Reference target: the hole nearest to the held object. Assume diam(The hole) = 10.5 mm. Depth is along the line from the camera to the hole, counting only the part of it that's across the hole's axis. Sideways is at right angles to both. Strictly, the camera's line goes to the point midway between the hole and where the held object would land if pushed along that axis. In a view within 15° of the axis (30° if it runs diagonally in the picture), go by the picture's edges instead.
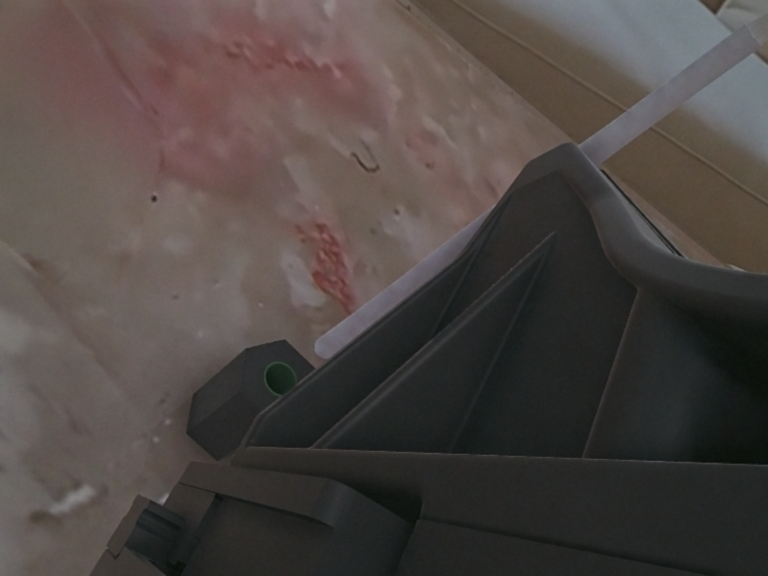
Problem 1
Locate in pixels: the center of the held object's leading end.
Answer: (320, 351)
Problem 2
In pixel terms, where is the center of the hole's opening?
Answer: (280, 379)
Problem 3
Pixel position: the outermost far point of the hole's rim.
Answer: (291, 370)
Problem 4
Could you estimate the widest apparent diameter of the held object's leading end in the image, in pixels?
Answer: 19
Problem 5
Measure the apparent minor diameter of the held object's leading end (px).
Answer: 15
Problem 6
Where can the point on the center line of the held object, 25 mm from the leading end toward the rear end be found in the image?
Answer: (371, 314)
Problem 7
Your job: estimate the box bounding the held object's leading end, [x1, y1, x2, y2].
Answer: [311, 342, 328, 360]
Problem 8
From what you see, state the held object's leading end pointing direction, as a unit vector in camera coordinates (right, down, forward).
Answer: [-0.59, 0.44, 0.68]
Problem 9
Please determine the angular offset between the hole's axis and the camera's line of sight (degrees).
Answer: 35
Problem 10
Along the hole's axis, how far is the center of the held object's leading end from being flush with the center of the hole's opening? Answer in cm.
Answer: 3.07 cm
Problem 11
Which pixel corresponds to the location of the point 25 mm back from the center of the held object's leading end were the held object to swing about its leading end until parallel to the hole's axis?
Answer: (370, 314)
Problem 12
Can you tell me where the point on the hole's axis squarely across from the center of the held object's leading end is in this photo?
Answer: (331, 341)
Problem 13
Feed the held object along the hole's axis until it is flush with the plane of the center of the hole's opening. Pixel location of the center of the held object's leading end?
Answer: (269, 388)
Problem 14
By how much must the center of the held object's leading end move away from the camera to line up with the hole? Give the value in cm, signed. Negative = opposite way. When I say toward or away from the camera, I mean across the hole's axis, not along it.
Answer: 0.53
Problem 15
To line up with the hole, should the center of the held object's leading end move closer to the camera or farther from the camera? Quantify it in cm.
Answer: 0.53 cm farther
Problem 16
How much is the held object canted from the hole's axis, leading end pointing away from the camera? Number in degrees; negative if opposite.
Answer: -1
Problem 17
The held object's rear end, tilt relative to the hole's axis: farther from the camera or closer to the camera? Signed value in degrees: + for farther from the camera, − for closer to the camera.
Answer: 1
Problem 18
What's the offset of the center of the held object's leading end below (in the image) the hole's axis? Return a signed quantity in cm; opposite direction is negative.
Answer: 0.04
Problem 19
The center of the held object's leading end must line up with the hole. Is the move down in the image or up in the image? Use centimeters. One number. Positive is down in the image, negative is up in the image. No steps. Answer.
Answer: -0.04
